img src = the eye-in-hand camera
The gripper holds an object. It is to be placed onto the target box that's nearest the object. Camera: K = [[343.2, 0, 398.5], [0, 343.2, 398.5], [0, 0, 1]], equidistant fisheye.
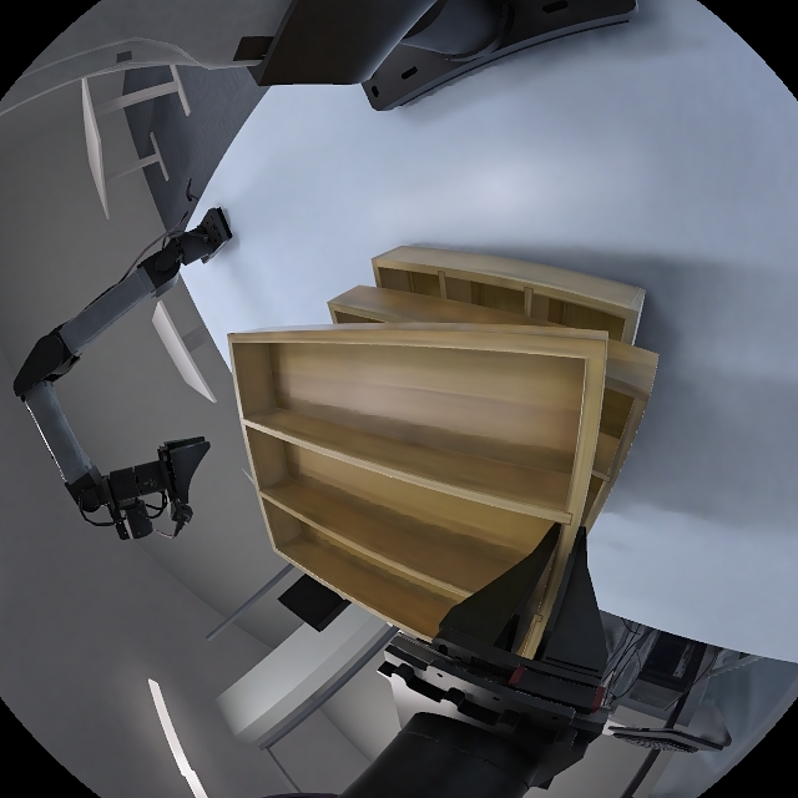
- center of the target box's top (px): (457, 444)
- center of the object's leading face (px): (392, 479)
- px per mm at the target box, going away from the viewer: 0.7
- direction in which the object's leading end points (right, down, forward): [0.58, -0.26, 0.77]
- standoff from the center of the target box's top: 67.0 mm
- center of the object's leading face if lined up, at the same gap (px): (404, 501)
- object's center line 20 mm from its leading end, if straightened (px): (372, 498)

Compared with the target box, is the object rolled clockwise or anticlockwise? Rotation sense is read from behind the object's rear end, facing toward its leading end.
anticlockwise

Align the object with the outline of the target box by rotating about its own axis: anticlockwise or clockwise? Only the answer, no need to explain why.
clockwise

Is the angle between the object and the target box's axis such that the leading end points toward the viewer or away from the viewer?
away

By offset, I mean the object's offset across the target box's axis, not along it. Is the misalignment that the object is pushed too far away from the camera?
No

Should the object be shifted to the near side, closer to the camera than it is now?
No
